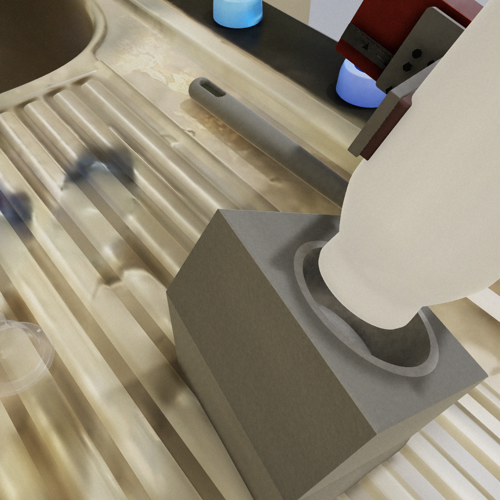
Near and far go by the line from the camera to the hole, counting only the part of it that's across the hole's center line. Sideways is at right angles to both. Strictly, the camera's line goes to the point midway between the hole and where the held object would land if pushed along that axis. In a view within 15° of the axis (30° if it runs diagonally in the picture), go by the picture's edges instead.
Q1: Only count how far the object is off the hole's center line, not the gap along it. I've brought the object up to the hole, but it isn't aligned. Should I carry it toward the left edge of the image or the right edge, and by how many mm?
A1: The right edge, 4.9 mm

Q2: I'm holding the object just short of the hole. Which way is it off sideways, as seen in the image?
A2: Left.

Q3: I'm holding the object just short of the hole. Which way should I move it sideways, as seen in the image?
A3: Right.

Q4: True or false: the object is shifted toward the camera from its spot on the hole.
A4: True

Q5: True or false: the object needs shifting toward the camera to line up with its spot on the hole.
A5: False
